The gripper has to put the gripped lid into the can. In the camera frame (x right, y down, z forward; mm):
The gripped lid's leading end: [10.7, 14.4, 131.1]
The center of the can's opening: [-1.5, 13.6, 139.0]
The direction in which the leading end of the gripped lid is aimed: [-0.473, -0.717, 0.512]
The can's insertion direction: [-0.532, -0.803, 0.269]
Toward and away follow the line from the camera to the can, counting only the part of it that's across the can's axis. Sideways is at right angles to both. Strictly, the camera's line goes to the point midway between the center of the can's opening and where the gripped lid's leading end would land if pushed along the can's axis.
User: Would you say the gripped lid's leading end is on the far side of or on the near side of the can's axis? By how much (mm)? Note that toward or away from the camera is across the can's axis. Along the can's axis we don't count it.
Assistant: 5.8 mm to the near side

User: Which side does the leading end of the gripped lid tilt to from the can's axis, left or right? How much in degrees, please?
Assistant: 0.5° right

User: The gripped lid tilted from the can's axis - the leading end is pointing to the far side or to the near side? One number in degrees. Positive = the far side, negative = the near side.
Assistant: 15.2

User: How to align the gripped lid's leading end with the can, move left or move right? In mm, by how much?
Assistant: 9.6 mm left
